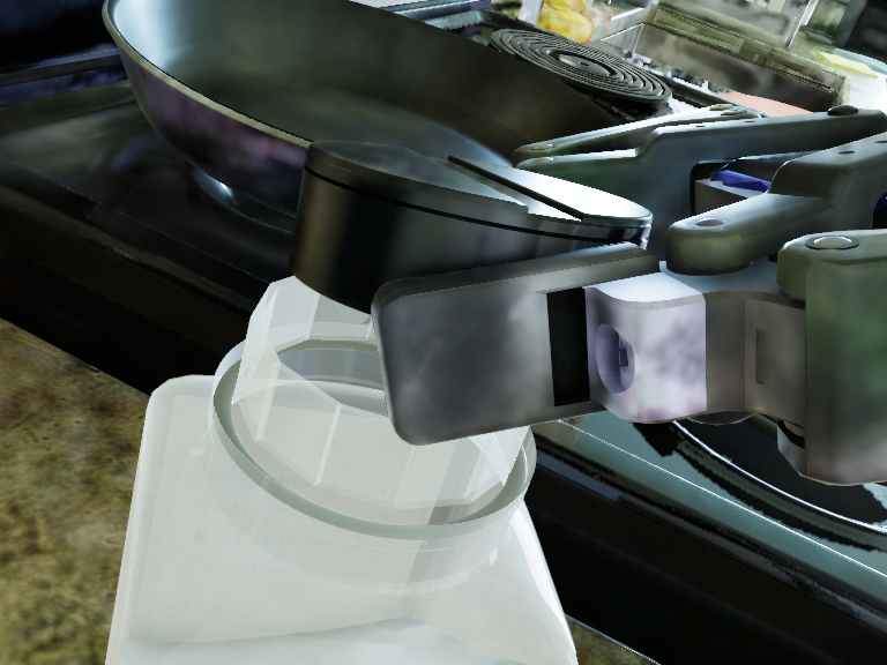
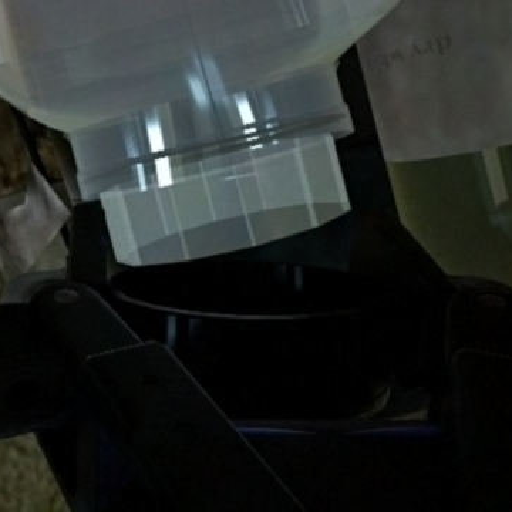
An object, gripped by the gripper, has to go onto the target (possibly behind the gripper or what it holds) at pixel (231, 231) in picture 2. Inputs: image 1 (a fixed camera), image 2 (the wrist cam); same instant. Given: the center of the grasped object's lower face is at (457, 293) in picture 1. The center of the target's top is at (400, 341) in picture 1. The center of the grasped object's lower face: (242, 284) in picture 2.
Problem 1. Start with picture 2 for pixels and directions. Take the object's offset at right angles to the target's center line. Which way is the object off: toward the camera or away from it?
Toward the camera, 7.4 mm.
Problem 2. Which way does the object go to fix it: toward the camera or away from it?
Away from the camera, 7.4 mm.
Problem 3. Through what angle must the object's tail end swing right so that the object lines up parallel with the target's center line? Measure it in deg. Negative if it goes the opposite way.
14
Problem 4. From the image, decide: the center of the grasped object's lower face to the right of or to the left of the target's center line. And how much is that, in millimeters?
left, 0.6 mm
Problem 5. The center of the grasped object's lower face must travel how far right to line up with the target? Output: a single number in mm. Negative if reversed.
0.6
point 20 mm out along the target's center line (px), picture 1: (434, 233)
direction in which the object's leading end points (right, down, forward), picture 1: [-0.20, 0.95, 0.26]
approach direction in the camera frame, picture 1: [-0.28, 0.84, 0.47]
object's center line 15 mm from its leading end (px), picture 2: (242, 358)
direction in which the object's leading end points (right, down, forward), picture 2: [-0.01, -1.00, -0.06]
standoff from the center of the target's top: 9.6 mm
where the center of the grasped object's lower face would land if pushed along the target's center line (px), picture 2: (230, 237)
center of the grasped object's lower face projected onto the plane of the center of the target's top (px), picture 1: (441, 342)
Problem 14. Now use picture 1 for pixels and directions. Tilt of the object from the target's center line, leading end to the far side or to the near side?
near side
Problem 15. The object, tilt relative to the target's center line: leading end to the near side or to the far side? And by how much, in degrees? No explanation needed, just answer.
near side, 13°
